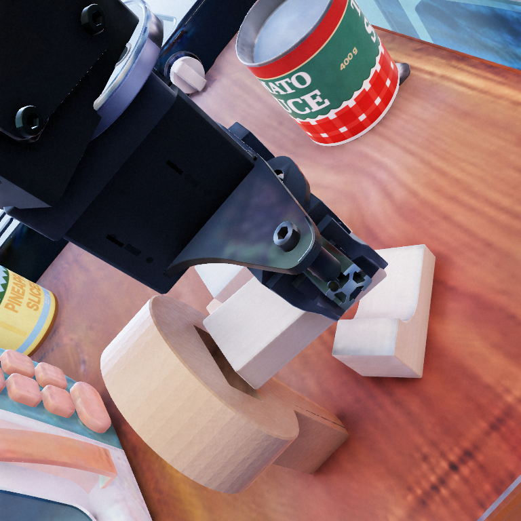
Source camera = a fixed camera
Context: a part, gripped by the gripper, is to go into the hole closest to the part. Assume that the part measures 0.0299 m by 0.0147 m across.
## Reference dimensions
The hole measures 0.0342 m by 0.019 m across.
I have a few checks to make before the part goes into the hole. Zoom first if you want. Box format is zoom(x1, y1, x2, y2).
zoom(150, 260, 330, 440)
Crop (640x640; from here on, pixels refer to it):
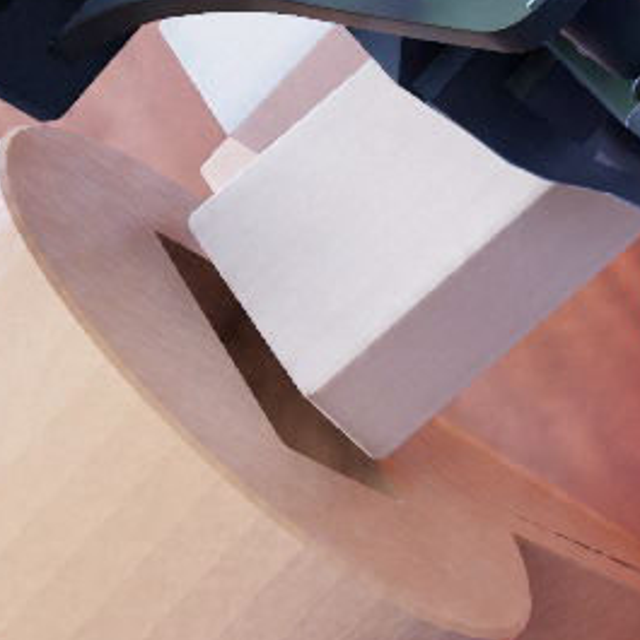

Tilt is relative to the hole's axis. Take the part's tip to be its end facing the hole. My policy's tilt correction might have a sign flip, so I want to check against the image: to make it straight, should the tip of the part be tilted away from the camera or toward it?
The tip should be tilted away from the camera.

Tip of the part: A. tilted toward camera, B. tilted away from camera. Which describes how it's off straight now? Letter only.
A

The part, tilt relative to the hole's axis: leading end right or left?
left

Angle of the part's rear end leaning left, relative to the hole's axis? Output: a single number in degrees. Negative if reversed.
-6

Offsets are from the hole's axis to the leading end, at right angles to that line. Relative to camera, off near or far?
Near

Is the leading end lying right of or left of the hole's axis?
left

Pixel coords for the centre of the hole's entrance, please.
(275, 362)

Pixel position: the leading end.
(277, 339)

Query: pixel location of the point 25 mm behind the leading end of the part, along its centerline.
(466, 175)

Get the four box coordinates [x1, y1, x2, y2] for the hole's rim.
[151, 227, 406, 505]

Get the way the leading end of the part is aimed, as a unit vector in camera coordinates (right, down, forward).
[-0.76, 0.65, -0.04]

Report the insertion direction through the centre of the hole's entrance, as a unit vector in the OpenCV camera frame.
[-0.67, 0.73, 0.10]

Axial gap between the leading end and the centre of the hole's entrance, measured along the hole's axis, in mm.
2.4 mm

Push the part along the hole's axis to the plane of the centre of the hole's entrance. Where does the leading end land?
(261, 356)

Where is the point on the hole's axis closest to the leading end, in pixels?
(290, 345)
